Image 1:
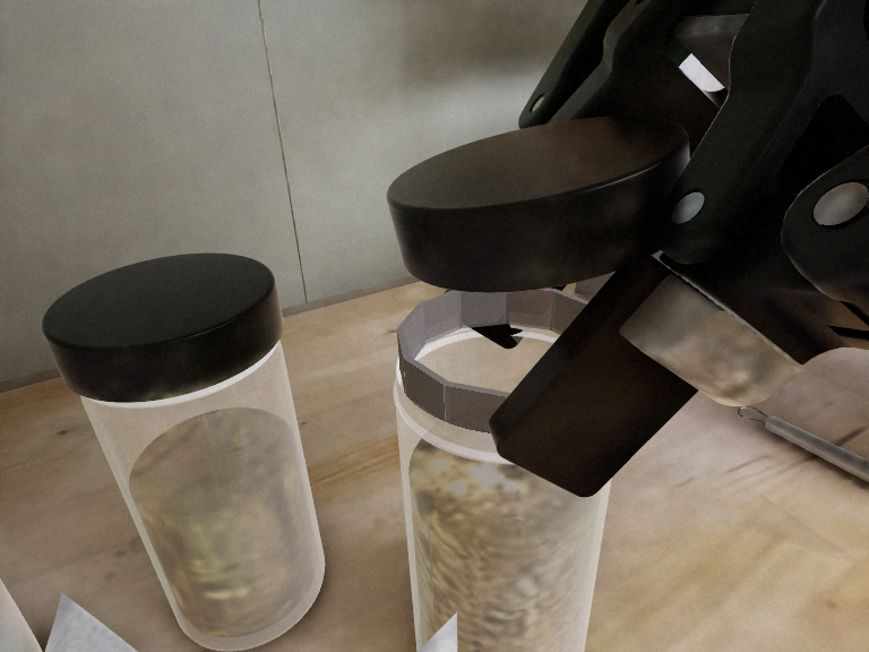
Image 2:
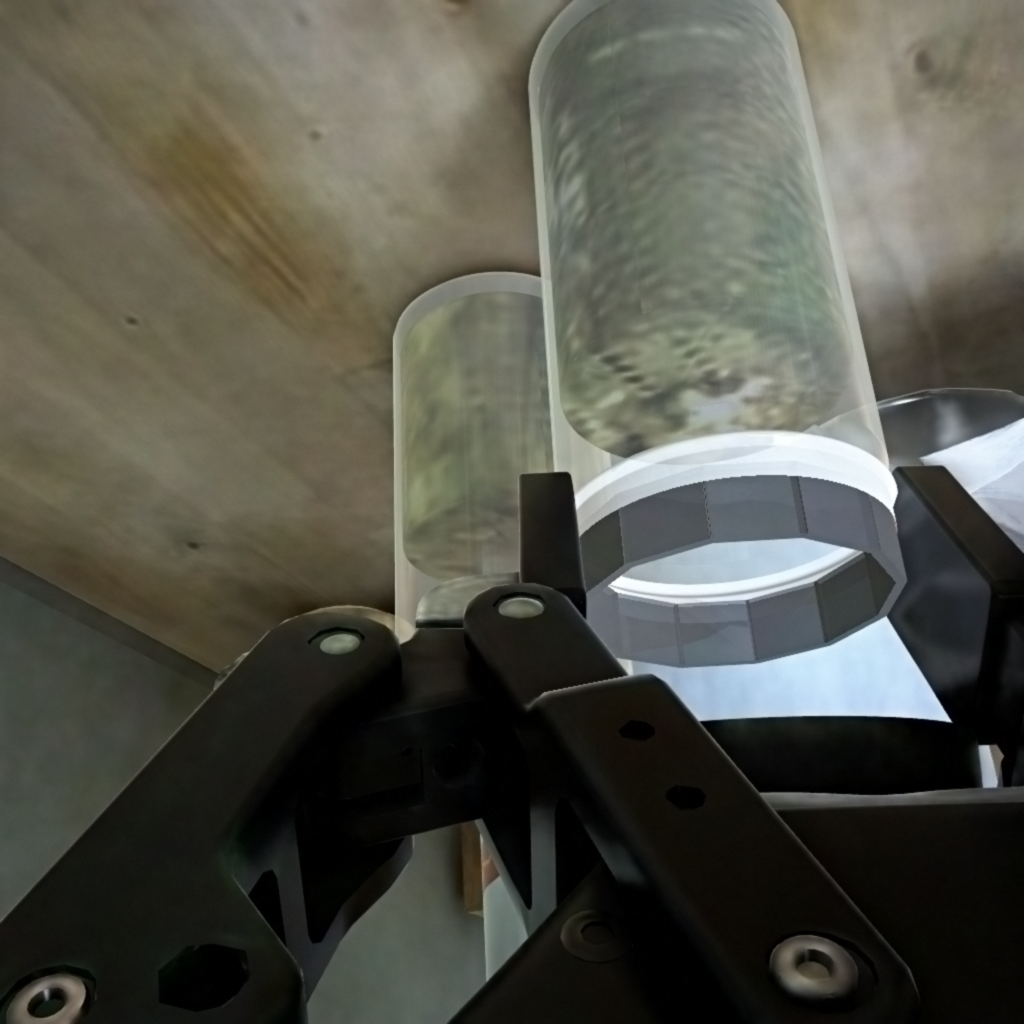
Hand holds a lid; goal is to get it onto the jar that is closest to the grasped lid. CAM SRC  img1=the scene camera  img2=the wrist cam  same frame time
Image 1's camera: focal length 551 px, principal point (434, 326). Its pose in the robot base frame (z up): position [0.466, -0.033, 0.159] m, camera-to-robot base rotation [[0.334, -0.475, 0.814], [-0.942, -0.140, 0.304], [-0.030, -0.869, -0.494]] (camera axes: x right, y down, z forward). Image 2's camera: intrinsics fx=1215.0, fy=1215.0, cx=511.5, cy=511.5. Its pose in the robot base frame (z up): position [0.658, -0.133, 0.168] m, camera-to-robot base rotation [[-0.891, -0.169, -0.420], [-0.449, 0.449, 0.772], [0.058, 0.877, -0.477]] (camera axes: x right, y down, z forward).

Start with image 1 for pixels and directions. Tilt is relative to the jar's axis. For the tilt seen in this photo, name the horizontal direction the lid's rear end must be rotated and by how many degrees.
Right, 11.5°
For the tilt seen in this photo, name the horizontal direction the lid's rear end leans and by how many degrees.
Left, 11.5°
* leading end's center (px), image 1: (538, 228)
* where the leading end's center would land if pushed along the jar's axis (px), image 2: (736, 594)
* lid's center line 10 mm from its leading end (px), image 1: (530, 174)
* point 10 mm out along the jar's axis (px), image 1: (510, 283)
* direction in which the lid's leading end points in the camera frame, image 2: [-0.02, -0.96, 0.30]
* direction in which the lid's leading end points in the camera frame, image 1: [0.23, 0.85, 0.47]
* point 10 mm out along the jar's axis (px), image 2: (747, 679)
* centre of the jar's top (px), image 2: (736, 609)
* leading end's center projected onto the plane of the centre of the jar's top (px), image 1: (531, 324)
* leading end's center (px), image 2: (760, 743)
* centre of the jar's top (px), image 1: (508, 328)
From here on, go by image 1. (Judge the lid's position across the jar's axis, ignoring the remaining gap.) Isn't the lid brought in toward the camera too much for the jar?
No
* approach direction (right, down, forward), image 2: [-0.06, -0.88, 0.48]
